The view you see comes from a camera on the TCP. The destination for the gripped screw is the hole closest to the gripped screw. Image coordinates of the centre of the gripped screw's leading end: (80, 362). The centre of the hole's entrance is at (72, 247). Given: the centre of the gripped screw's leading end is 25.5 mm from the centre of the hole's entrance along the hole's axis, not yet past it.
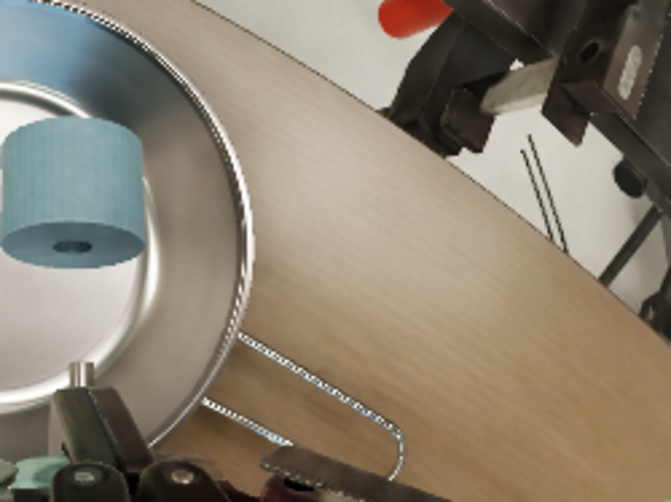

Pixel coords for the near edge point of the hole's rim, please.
(72, 240)
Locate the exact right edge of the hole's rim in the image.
(92, 247)
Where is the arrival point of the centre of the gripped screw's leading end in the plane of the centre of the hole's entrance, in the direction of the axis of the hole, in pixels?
(81, 248)
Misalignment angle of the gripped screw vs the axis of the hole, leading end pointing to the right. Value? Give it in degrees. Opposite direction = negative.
-4
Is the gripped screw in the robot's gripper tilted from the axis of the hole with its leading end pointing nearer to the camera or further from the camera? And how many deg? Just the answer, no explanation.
5 degrees nearer
